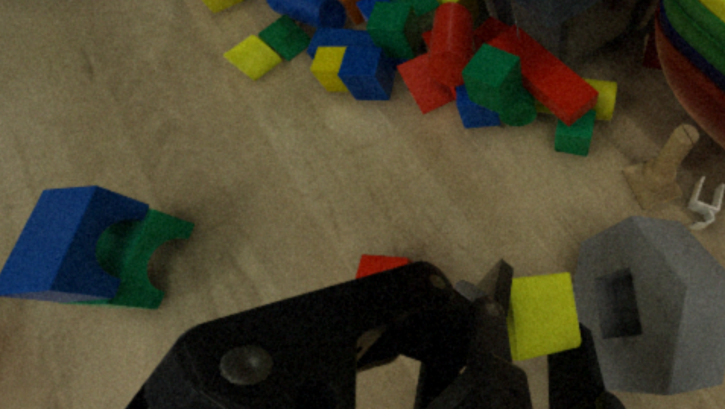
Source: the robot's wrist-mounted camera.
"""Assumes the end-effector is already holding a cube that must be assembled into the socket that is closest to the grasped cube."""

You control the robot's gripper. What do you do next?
Tilt the cube's tail end 6° up in the image, pivoting on its leading end. Turn it 4° counterclockwise, as seen from its tail end. Move the cube 2.0 mm up in the image. Then push it straight in.

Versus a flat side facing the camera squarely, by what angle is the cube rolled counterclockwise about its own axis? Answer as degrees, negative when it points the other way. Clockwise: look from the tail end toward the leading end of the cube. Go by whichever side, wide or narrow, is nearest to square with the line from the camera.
-1

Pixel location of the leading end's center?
(558, 310)

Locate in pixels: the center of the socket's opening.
(615, 304)

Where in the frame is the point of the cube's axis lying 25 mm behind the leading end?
(507, 318)

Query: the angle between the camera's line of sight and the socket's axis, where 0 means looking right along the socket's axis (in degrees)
50°

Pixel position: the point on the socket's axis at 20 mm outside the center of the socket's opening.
(582, 305)

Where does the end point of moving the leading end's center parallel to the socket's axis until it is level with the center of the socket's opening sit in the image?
(616, 308)

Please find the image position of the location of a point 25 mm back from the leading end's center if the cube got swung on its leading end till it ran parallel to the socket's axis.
(507, 312)

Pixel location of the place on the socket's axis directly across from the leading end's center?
(558, 305)

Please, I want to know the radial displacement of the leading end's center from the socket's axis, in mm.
2.0 mm
